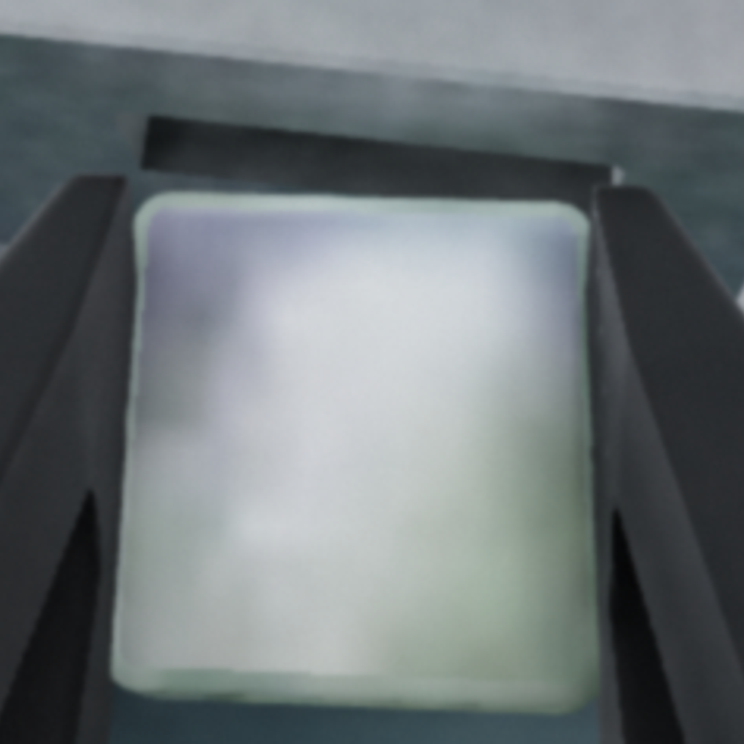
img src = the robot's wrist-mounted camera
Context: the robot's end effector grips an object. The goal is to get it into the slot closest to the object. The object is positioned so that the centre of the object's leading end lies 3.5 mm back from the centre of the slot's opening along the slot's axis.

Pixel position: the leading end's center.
(364, 213)
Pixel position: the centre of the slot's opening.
(368, 168)
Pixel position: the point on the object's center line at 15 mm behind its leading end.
(358, 512)
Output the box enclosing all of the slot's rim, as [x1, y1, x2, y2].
[109, 110, 625, 222]
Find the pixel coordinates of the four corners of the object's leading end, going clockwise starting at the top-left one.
(134, 186), (593, 198), (581, 238), (153, 226)
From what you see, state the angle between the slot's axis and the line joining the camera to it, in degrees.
76.3
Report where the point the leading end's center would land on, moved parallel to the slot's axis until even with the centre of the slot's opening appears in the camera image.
(371, 149)
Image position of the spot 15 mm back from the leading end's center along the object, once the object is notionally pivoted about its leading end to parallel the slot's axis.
(332, 511)
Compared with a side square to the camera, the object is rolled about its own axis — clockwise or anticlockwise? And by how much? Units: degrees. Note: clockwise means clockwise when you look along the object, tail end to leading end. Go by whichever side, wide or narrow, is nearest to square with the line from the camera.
1.5° anticlockwise
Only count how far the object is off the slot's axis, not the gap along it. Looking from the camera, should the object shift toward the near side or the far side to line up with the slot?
Far side
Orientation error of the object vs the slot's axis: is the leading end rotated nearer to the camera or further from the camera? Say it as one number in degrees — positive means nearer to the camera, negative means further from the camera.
-0.9
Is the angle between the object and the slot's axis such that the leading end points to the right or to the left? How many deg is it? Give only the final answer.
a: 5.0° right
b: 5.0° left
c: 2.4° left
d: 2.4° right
b
